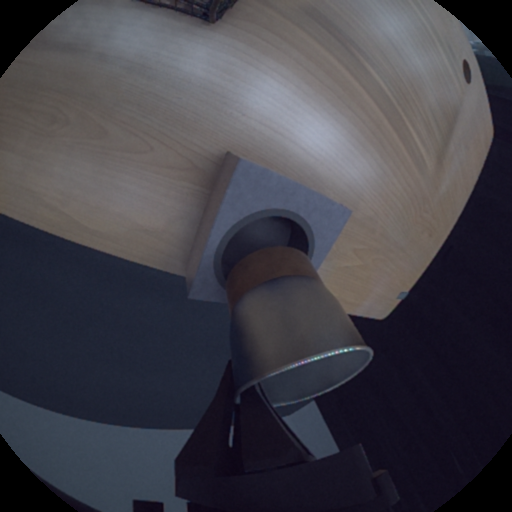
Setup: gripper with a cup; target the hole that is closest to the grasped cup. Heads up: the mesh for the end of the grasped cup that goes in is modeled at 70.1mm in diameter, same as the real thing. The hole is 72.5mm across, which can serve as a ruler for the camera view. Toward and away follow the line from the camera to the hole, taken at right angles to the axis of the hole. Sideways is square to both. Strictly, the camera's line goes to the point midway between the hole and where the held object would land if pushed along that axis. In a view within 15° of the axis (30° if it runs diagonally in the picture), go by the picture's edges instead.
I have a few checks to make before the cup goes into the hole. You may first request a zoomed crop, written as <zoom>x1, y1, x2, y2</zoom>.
<zoom>90, 190, 350, 450</zoom>
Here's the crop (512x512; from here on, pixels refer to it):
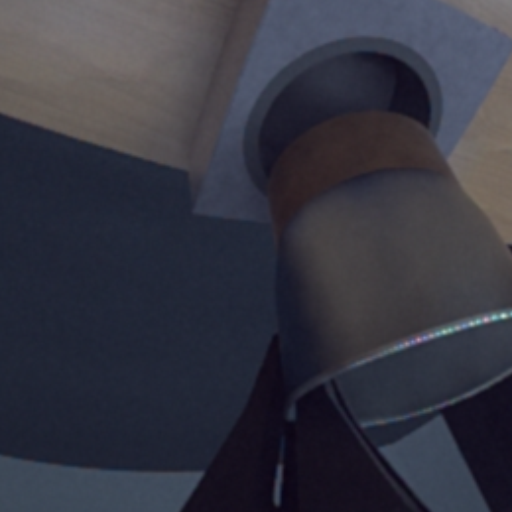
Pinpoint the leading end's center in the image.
(356, 183)
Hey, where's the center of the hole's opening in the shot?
(349, 136)
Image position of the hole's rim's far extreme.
(379, 189)
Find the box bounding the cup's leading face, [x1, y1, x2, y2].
[266, 109, 439, 239]
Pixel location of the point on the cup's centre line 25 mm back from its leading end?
(373, 232)
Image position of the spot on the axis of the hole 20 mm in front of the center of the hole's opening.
(369, 168)
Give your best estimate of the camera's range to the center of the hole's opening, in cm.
16.5 cm
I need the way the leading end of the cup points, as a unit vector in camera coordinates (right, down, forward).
[-0.19, -0.60, 0.78]
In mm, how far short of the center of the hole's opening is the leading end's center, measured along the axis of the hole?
12 mm
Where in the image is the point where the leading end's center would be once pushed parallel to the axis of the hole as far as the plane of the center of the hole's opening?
(345, 164)
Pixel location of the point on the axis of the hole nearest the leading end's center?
(361, 155)
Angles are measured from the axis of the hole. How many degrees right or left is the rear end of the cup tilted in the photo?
7° left.
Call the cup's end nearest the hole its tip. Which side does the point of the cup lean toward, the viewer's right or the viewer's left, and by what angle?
The viewer's right, 7°
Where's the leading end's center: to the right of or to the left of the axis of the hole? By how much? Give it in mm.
7 mm left
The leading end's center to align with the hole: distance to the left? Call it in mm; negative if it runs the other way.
-7
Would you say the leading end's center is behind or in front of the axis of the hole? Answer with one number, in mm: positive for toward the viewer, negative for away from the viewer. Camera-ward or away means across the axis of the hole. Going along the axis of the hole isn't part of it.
-12
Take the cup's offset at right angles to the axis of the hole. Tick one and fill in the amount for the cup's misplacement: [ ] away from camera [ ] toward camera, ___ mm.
Away from camera, 12 mm
